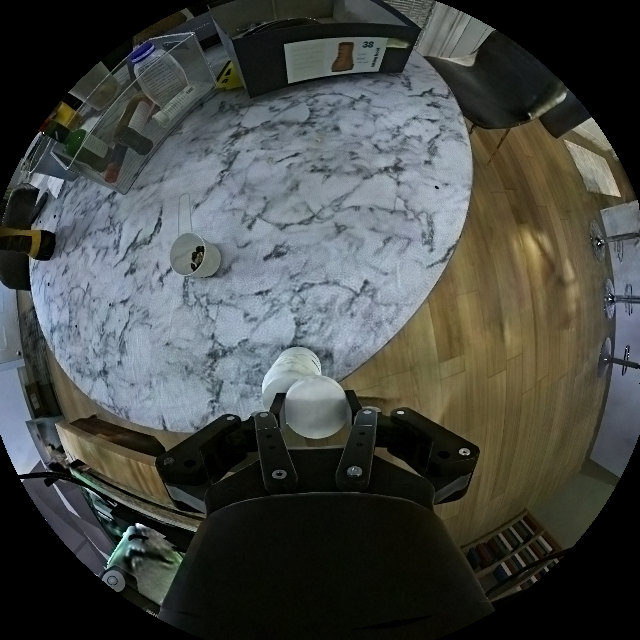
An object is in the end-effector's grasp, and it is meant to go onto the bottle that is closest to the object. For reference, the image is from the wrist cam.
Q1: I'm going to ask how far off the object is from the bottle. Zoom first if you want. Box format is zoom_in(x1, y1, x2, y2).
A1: zoom_in(220, 270, 420, 470)
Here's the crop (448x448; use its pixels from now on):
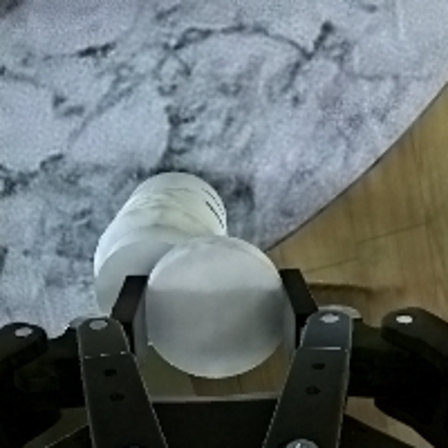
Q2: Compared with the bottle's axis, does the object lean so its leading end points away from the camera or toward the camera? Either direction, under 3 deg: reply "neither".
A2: away
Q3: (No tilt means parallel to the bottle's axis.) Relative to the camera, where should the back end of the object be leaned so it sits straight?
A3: Away from the camera
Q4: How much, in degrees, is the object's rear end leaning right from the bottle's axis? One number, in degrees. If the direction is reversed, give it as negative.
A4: -1
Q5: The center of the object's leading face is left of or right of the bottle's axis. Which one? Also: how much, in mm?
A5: 21.1 mm right
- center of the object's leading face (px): [215, 301]
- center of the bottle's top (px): [153, 295]
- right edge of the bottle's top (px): [212, 305]
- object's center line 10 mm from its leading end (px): [214, 312]
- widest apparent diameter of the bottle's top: 118 px
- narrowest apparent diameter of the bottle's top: 103 px
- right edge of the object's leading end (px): [283, 310]
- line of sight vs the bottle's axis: 26 deg
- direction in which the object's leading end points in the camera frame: [-0.01, 0.01, 1.00]
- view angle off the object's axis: 20 deg
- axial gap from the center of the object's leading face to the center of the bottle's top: 2.6 mm
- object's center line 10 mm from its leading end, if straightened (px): [214, 314]
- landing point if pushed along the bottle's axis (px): [215, 298]
